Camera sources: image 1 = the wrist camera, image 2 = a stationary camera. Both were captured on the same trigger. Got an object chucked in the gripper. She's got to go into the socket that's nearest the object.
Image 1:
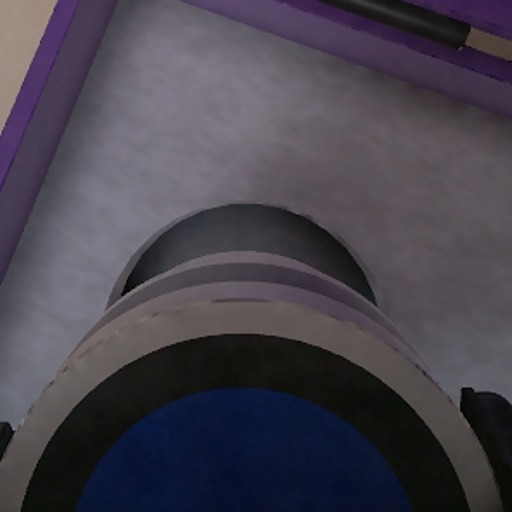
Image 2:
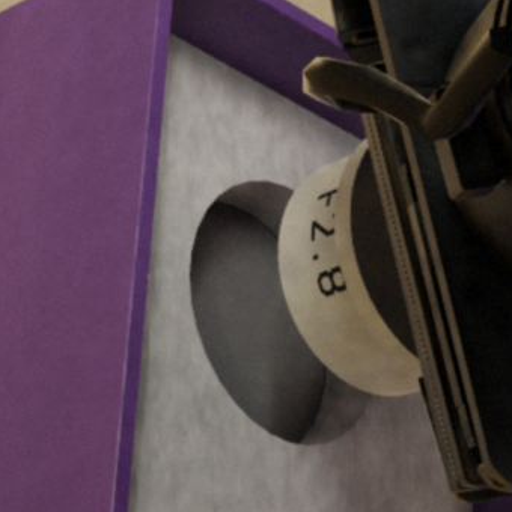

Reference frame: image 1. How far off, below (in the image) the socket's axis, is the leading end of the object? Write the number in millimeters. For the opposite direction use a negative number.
4.5
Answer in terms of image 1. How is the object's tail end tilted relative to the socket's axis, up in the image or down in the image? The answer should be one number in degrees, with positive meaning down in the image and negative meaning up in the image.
8
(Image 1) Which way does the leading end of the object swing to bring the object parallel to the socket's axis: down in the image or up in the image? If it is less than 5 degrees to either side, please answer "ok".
down
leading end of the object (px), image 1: x=244, y=405
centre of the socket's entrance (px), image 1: x=246, y=350
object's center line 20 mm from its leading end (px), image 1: x=244, y=458
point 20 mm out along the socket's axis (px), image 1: x=244, y=367
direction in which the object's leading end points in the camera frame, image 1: [0.04, 0.03, 1.00]
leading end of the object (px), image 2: x=370, y=277
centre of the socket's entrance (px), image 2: x=287, y=311
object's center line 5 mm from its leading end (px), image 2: x=387, y=271
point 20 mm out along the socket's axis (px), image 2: x=357, y=287
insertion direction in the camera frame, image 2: [-0.65, 0.29, 0.70]
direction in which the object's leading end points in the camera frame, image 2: [-0.55, 0.29, 0.78]
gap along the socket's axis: 27.4 mm
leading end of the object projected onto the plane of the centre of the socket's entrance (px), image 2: x=272, y=311
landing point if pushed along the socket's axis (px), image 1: x=245, y=374
